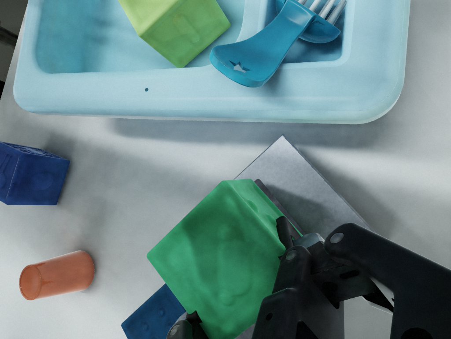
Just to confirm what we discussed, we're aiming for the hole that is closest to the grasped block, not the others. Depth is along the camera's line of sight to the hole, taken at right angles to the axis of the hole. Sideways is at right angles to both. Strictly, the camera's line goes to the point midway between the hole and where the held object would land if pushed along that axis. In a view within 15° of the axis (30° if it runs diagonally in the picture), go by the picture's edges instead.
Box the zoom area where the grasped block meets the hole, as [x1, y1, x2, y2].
[140, 139, 340, 339]
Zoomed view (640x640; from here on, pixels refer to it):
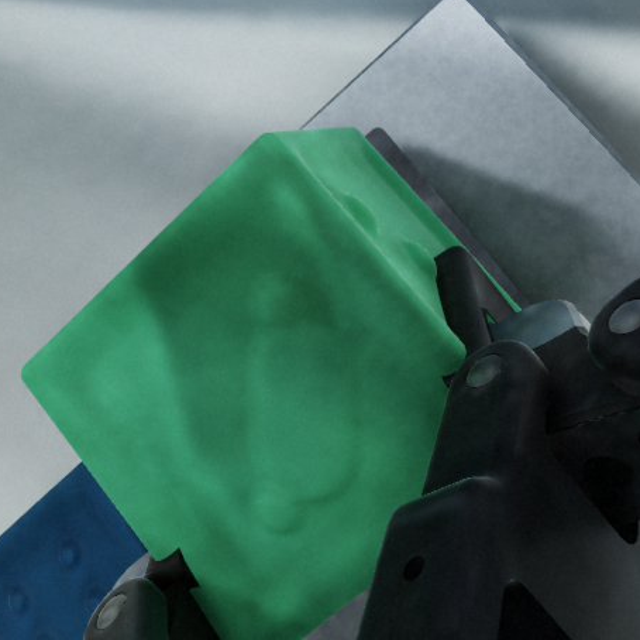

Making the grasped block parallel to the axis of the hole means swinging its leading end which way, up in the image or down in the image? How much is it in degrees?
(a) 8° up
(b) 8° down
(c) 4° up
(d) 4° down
b

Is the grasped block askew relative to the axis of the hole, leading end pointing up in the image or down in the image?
Up

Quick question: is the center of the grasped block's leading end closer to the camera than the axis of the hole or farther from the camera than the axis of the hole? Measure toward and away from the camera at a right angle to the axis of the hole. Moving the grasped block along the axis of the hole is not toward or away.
Farther

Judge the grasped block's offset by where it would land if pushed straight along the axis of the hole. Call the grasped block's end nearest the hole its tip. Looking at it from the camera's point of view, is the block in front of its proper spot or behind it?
behind

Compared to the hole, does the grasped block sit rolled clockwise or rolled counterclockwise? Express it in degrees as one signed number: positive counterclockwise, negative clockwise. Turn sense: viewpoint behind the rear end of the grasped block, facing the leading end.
+1

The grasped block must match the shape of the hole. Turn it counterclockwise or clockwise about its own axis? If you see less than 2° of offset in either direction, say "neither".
neither

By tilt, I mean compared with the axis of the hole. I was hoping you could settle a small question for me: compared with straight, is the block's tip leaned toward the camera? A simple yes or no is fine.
No
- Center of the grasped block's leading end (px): [345, 322]
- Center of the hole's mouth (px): [362, 317]
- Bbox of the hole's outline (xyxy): [190, 123, 565, 518]
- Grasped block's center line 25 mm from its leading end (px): [310, 356]
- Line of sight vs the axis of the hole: 19°
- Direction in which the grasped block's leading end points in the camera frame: [0.30, 0.01, 0.95]
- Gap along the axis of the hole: 9.0 mm
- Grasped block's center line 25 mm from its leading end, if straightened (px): [297, 339]
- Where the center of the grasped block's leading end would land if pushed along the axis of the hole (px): [359, 317]
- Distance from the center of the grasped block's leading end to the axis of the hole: 0.6 mm
